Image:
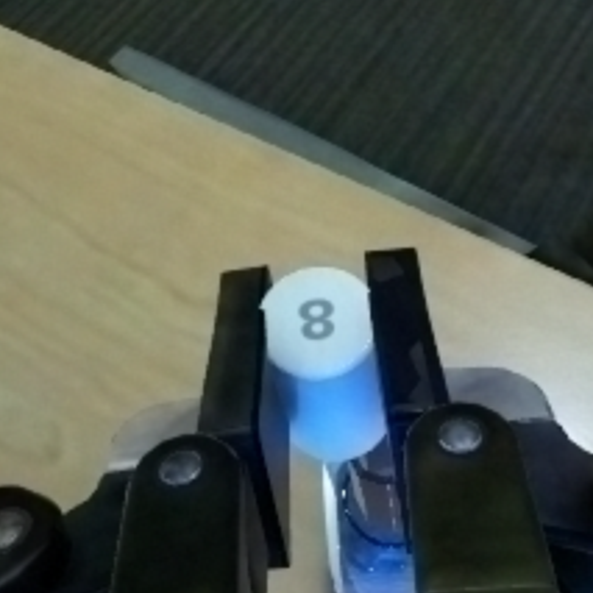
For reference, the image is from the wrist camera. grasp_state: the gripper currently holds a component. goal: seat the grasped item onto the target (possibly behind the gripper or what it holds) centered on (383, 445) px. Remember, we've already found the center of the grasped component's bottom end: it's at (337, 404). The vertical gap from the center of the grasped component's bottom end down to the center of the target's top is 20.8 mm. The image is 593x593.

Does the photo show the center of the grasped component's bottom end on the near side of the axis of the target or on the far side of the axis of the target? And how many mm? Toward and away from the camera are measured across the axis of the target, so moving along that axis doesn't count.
0.4 mm to the near side
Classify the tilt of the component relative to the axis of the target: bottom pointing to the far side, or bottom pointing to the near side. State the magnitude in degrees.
0°
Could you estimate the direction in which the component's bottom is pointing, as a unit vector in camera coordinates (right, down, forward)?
[0.14, 0.67, 0.73]
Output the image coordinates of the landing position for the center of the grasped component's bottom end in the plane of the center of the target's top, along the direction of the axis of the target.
(348, 455)
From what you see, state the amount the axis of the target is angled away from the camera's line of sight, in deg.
21
